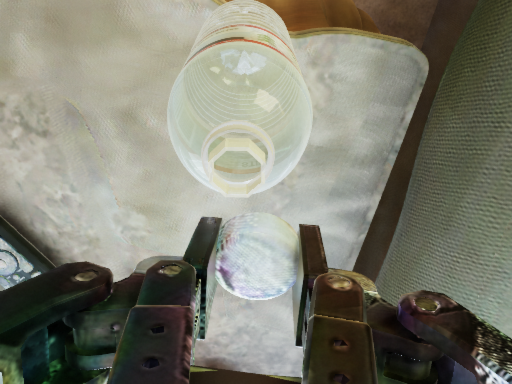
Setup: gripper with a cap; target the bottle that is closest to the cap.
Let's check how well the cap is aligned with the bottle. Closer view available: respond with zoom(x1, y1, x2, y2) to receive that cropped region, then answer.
zoom(170, 80, 390, 300)
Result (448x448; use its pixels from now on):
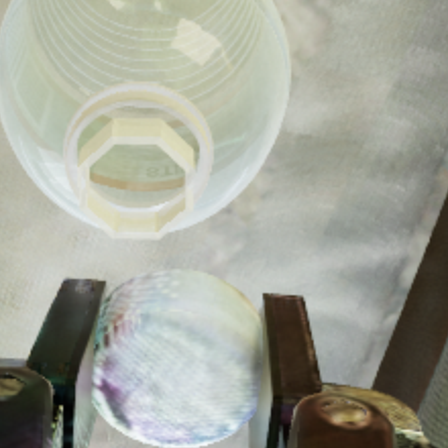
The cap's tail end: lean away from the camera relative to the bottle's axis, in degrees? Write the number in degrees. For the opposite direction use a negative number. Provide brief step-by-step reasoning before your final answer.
If it were straight, the cap would be seen about 37° from end-on
It's seen about 38° from end-on
Its tail end leans 38 - 37 = 1° away from the camera, so its leading end points towards the camera
So: 1
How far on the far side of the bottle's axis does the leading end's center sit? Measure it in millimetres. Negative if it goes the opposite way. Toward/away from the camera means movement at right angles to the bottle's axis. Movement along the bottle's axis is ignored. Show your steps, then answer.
Leading end at (178, 340), bottle at (136, 189)
Gap along the axis ≈ 29.4 mm
Pushed straight on, it lands at (176, 242)
Its miss has a component of 51.5 px away from the camera
Scale that way ≈ 4.93 px/mm
Offset = 51.5 / 4.93 = 10.4 mm
So: 10.4
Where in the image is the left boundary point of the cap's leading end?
(91, 335)
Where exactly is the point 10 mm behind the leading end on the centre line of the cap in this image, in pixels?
(174, 383)
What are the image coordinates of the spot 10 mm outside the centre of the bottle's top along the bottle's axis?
(134, 218)
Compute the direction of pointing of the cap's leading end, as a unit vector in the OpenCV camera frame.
[0.06, -0.52, 0.85]
